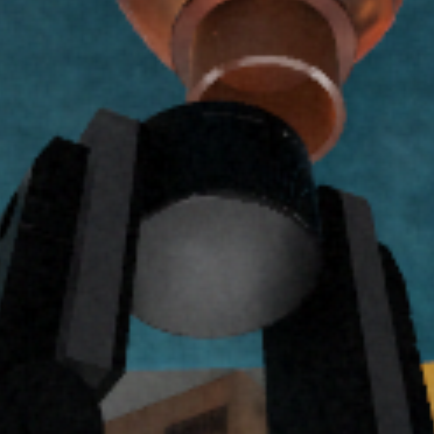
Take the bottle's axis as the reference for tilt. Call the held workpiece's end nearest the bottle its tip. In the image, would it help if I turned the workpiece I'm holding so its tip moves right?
Yes
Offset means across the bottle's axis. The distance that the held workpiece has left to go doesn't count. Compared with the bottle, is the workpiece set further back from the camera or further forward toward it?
Further back
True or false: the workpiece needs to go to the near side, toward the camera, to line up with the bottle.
True
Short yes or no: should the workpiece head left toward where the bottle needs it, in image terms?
No
